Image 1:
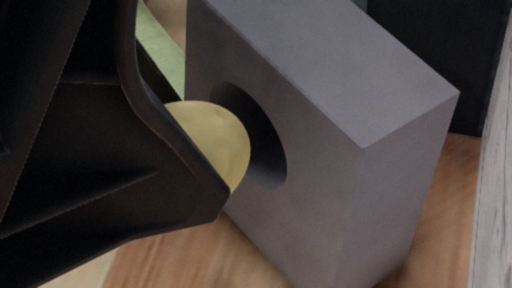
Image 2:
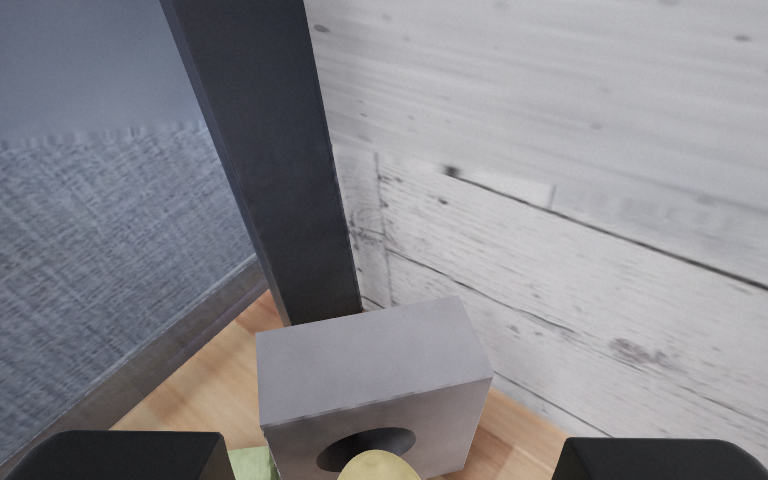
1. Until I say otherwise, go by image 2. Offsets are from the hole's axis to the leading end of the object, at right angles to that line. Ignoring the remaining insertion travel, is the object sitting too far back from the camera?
No.

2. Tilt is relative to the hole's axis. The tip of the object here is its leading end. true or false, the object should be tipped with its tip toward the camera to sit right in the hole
true
